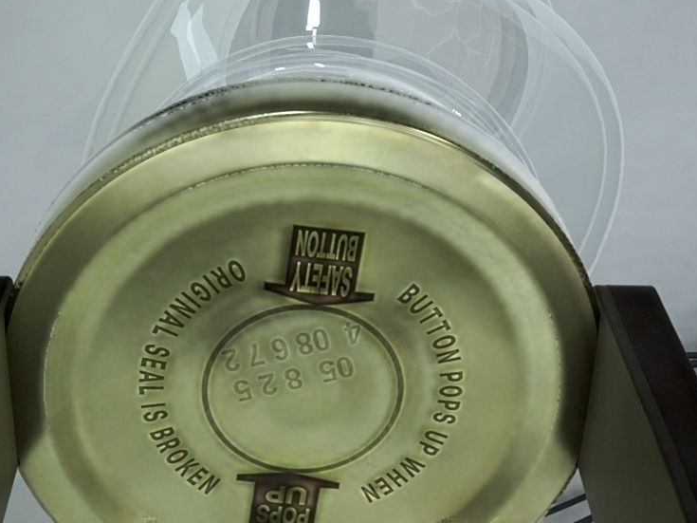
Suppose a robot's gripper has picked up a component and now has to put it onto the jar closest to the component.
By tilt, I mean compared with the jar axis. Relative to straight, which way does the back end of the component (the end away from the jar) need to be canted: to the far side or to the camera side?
Camera side
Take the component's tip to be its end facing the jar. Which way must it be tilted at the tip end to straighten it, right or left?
right
